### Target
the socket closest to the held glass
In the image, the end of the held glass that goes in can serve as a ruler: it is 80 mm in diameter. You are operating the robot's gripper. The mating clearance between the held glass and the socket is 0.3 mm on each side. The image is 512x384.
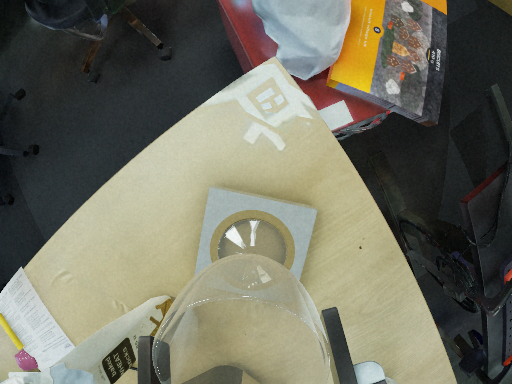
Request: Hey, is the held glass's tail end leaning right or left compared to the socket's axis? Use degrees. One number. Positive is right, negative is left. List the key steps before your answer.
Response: Leading end at (251, 253)
50 mm back along its center line: (250, 266)
If it were straight, that would be at (249, 269)
The difference has a component of 0.8 px right
At about 1.04 px/mm, that's 0.8 / 1.04 = 0.8 mm
Its tail end leans asin(0.8 / 50) = 1° that way, so its leading end points left
Answer: 1

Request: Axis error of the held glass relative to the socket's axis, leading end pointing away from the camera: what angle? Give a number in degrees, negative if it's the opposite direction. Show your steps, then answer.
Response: If it were straight, the held glass would be seen about 18° from end-on
It's seen about 15° from end-on
Its tail end leans 18 - 15 = 3° towards the camera, so its leading end points away from the camera
Answer: 3
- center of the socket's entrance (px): (252, 252)
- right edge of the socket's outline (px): (286, 257)
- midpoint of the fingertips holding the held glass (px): (233, 312)
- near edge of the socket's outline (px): (257, 218)
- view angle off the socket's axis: 18°
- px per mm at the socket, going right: 0.9
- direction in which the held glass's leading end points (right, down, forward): [0.01, -0.03, 1.00]

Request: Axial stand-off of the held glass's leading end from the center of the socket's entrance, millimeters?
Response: Can't tell exactly at this size: probably 0 to 23 mm. A closer look would settle it.
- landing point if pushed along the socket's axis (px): (252, 252)
